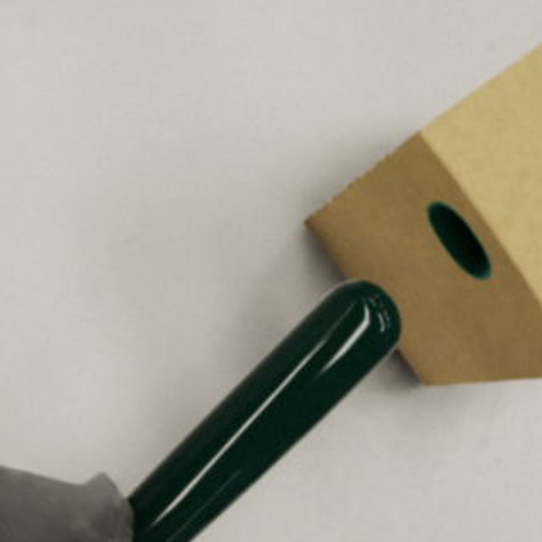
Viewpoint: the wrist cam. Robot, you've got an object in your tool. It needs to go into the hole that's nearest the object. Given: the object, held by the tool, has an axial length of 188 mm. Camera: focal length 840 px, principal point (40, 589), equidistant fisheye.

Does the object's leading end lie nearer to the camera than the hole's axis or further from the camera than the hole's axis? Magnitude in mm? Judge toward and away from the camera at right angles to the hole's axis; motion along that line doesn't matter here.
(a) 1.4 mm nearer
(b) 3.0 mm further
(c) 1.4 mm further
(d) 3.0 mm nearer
d
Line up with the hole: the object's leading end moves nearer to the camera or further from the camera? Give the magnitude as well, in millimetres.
further, 3.0 mm
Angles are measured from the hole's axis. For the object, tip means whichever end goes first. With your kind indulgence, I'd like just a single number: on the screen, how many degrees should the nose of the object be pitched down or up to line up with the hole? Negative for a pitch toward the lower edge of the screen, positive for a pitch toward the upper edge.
-5°
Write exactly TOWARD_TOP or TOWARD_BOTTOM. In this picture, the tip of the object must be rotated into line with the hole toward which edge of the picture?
TOWARD_BOTTOM
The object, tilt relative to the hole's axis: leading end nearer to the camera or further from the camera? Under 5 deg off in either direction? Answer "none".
none
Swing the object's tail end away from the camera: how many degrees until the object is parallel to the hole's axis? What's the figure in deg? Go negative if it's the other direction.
-1
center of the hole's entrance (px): (459, 240)
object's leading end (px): (385, 297)
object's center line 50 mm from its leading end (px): (174, 502)
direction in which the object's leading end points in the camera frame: [0.71, -0.69, -0.15]
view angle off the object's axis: 68 deg
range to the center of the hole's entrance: 15.7 cm
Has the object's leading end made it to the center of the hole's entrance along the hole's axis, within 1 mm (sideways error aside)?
no
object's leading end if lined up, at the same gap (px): (381, 303)
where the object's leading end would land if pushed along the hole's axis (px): (464, 234)
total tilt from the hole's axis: 5 deg
